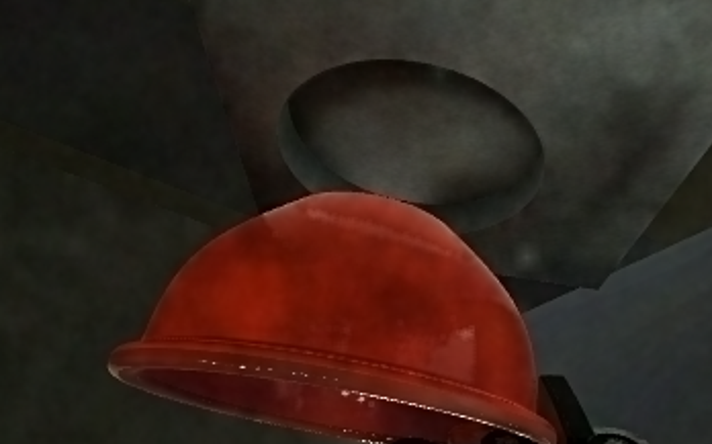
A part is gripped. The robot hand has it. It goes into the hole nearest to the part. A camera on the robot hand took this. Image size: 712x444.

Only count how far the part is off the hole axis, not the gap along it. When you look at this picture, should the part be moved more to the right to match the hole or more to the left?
right
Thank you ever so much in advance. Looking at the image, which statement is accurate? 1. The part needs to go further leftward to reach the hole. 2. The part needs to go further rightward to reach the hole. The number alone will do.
2
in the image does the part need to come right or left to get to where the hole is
right
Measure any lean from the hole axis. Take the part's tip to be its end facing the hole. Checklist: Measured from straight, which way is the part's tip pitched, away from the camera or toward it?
The tip is pitched 7° toward the camera.
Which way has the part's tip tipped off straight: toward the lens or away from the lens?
Toward the lens, by 7°.
